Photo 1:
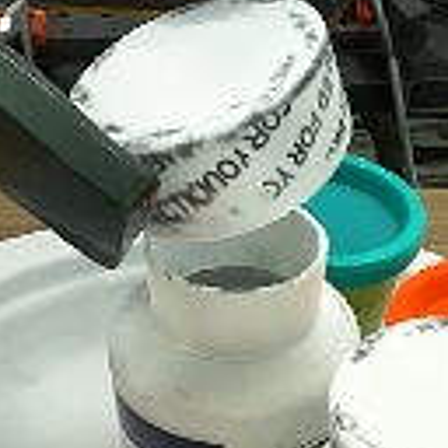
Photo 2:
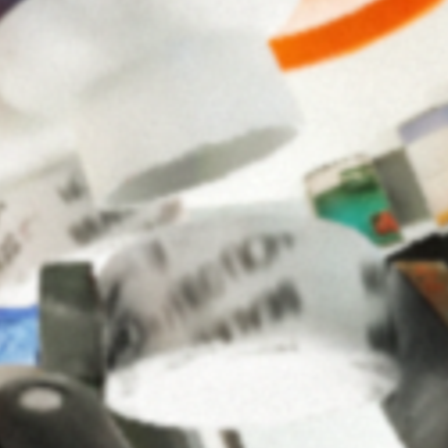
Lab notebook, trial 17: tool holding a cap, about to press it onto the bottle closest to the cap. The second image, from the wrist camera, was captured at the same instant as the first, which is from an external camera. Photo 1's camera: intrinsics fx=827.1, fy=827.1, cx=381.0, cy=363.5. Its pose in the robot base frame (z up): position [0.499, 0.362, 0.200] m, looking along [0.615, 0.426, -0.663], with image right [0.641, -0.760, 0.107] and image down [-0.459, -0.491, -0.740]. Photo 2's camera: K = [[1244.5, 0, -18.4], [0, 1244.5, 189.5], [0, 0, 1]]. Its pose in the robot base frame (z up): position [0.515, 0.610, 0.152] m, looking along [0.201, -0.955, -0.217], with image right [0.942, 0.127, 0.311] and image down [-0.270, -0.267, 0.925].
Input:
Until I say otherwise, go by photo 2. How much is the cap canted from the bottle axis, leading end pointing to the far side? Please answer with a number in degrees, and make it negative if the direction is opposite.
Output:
16
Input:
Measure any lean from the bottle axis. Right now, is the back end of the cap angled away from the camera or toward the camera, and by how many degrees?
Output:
Toward the camera, 16 degrees
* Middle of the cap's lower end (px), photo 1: (236, 162)
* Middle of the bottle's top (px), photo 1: (236, 238)
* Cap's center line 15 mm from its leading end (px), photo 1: (197, 78)
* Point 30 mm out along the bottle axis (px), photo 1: (234, 62)
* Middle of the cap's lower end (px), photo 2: (236, 266)
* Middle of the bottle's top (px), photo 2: (200, 169)
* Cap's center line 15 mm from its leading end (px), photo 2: (246, 373)
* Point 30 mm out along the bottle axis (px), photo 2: (279, 377)
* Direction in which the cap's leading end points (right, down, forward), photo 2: [0.00, -0.91, 0.42]
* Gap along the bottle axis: 14 mm
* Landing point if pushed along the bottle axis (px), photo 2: (200, 169)
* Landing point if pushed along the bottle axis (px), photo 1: (237, 239)
